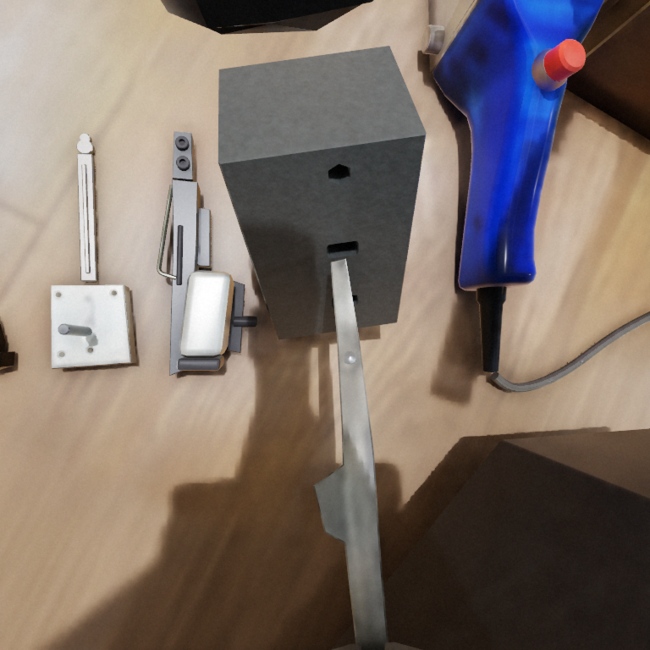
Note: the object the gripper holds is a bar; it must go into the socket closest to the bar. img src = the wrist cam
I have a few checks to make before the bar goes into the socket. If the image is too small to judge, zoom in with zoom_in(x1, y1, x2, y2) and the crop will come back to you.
zoom_in(270, 210, 390, 330)
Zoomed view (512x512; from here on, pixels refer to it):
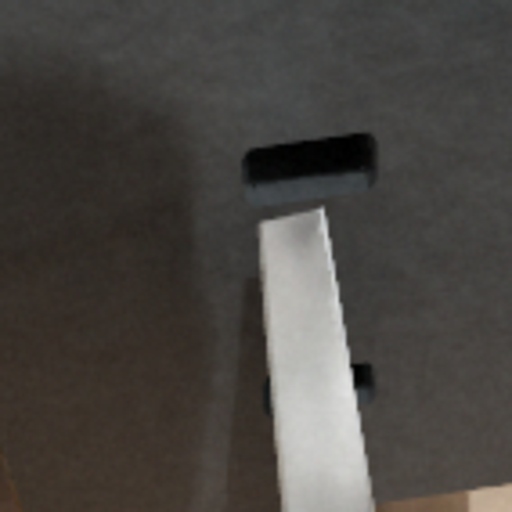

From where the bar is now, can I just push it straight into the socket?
No. Swing the bar's tail end 4° right and 8° to the near side, pivoting on its leading end. Move the bar 2.0 mm right. Then push it straight in.

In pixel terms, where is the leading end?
(291, 216)

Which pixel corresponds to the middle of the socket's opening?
(310, 170)

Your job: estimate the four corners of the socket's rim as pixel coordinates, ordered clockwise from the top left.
(240, 150), (376, 130), (376, 189), (245, 208)

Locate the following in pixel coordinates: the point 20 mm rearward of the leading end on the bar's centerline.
(315, 465)

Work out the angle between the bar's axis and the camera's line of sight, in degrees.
58°

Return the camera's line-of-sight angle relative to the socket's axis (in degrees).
49°

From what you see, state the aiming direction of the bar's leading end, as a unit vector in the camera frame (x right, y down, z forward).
[-0.07, -0.91, 0.40]

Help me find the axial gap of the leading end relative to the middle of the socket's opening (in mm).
3.9 mm

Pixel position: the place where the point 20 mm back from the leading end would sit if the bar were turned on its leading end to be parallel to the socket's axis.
(334, 443)

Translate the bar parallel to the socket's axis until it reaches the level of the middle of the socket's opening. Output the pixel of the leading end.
(283, 177)
